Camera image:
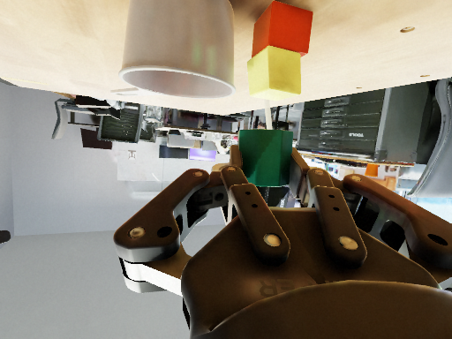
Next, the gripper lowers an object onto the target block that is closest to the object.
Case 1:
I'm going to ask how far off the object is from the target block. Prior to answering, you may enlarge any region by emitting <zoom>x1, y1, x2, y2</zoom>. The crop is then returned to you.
<zoom>200, 20, 390, 210</zoom>
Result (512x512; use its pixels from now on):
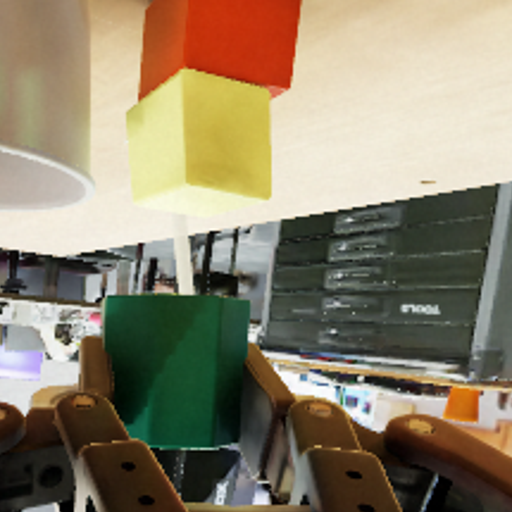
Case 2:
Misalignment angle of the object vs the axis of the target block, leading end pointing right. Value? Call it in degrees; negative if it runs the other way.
-3.2
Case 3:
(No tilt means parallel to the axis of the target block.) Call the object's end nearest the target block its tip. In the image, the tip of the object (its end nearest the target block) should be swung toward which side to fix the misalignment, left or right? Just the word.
right
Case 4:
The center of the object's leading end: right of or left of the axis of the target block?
left
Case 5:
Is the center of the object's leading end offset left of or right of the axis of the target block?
left
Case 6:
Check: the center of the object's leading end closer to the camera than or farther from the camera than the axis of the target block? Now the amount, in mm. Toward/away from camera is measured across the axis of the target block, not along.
Unclear from this view: somewhere between 33.0 mm closer and 19.0 mm closer. I'd look again from closer, or from another side.
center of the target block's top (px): (197, 204)
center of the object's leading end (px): (173, 299)
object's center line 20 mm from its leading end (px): (169, 373)
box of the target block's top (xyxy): [130, 186, 273, 219]
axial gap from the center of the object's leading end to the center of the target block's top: 29.5 mm
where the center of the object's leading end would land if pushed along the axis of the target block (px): (185, 185)
